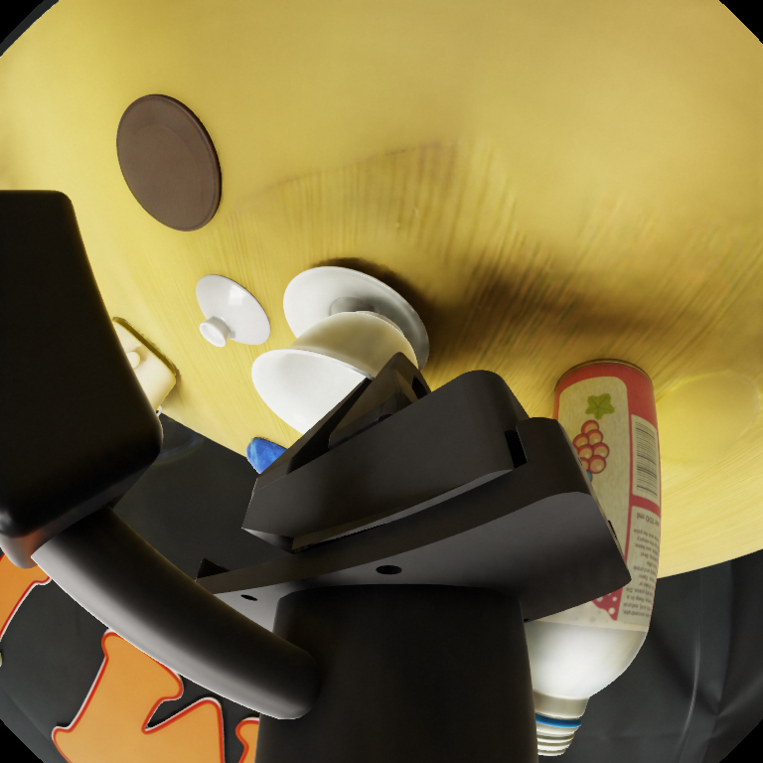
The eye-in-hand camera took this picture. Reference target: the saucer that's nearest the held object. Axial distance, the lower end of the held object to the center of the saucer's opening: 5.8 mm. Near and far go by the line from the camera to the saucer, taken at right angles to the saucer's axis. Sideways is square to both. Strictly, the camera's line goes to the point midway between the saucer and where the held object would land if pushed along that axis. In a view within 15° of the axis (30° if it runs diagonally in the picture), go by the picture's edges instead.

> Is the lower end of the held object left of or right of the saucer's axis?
Right

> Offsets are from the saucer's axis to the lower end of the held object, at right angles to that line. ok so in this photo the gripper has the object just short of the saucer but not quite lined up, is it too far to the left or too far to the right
too far to the right

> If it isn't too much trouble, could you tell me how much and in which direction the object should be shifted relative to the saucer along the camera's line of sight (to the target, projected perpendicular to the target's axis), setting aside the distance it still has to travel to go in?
14.9 mm away from the camera

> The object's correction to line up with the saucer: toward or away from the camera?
Away

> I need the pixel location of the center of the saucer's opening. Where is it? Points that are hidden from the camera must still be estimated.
(351, 333)

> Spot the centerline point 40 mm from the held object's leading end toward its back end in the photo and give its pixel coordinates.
(344, 395)

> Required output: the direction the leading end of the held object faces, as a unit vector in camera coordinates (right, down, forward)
[0.34, -0.77, 0.54]

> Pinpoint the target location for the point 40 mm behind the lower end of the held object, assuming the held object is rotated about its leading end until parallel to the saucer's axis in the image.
(343, 394)

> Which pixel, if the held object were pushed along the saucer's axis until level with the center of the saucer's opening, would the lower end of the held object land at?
(377, 328)
